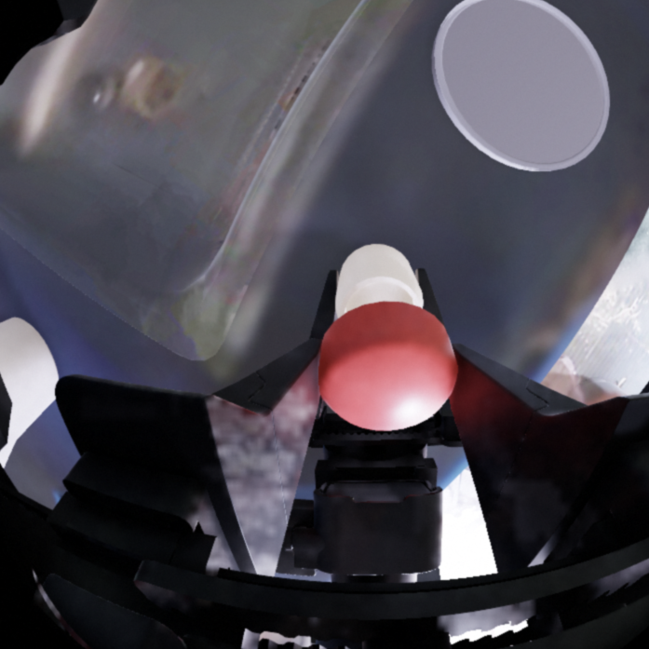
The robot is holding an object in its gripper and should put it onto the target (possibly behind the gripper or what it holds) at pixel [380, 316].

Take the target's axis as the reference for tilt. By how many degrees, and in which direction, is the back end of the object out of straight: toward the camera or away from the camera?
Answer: 14°, away from the camera
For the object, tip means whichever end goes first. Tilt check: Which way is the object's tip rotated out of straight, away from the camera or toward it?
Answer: The tip is rotated 14° toward the camera.
